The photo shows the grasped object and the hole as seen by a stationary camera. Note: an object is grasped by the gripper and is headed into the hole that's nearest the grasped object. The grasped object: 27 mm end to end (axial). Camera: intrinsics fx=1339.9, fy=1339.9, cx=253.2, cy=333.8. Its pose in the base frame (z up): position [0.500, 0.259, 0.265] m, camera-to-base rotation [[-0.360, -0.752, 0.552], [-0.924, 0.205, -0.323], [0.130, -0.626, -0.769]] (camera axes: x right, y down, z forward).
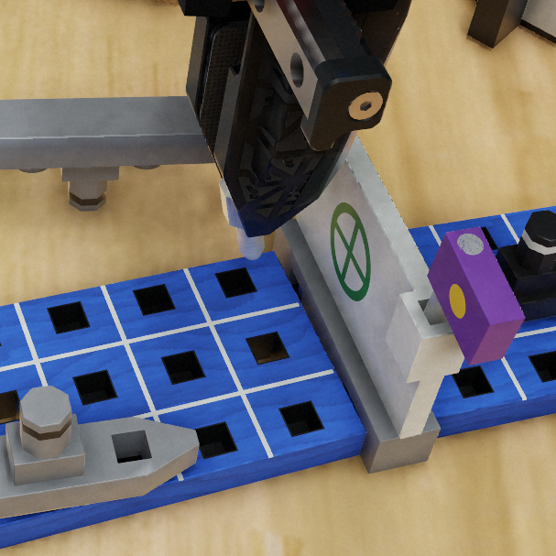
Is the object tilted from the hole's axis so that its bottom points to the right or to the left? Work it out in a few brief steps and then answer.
Bottom at [252, 254]
10 mm back along its center line: [249, 227]
If it were straight, that would be at [258, 226]
The difference has a component of 8.0 px to the left
At about 4.12 px/mm, that's 8.0 / 4.12 = 1.9 mm
Its upper end leans asin(1.9 / 10) = 11° that way, so its bottom points to the right
So: Right
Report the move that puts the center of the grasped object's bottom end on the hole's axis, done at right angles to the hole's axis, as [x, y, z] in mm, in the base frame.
[0.8, 2.7, 0.0]
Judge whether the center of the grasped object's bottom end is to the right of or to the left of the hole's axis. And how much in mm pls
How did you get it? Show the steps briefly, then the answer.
Bottom at [252, 254], hole at [235, 282]
Gap along the axis ≈ 10.8 mm
Pushed straight in, it lands at [247, 282]
Its miss has a component of 11.0 px to the right
Scale that way ≈ 3.93 px/mm
Offset = 11.0 / 3.93 = 2.8 mm
So: Right, 2.8 mm
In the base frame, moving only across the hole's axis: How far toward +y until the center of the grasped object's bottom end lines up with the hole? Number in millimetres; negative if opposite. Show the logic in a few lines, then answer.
Move to the right ≈ -2.8 mm, along [-0.48, -0.88, 0.00]
Move away from the viewer ≈ -0.6 mm, along [0.88, -0.48, 0.00]
y: -2.8 × -0.88 + -0.6 × -0.48 = 2.8 mm
So: +2.8
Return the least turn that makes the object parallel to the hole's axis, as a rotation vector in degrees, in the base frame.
[12, -2, 0]
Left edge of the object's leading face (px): [242, 253]
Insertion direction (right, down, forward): [-0.13, 0.63, 0.77]
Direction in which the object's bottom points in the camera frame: [0.07, 0.59, 0.80]
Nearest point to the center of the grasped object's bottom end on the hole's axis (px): [241, 253]
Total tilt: 12°
